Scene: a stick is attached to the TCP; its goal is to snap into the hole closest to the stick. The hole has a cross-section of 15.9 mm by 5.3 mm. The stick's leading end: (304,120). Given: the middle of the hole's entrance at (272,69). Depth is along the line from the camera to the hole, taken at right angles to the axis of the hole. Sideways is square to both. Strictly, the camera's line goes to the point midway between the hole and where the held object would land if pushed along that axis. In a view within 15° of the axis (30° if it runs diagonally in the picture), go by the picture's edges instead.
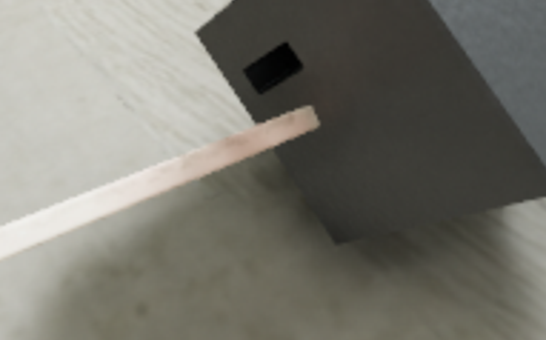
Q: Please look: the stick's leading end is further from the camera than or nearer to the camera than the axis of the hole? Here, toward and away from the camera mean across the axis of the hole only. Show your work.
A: Leading end at (304,120), hole at (272,69)
Gap along the axis ≈ 1.7 mm
Pushed straight in, it lands at (311,115)
Its miss has a component of 4.8 px nearer to the camera
Scale that way ≈ 3.38 px/mm
Offset = 4.8 / 3.38 = 1.4 mm
Answer: nearer
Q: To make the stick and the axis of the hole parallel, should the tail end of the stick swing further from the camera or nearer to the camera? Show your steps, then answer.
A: If it were straight, the stick would be seen about 56° from end-on
It's seen about 49° from end-on
Its tail end leans 56 - 49 = 7° nearer to the camera, so its leading end points further from the camera
Answer: further
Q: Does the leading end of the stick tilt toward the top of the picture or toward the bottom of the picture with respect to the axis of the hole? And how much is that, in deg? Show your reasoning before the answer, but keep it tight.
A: Leading end at (304,120)
50 mm back along its center line: (27,234)
If it were straight, that would be at (51,313)
The difference has a component of 78.5 px toward the top of the picture
At about 7.86 px/mm, that's 78.5 / 7.86 = 10.0 mm
Its tail end leans asin(10.0 / 50) = 12° that way, so its leading end points toward the bottom of the picture
Answer: down, 12 degrees
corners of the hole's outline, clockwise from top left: (242,70), (286,40), (305,68), (259,95)
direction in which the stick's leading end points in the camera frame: [0.78, -0.20, 0.60]
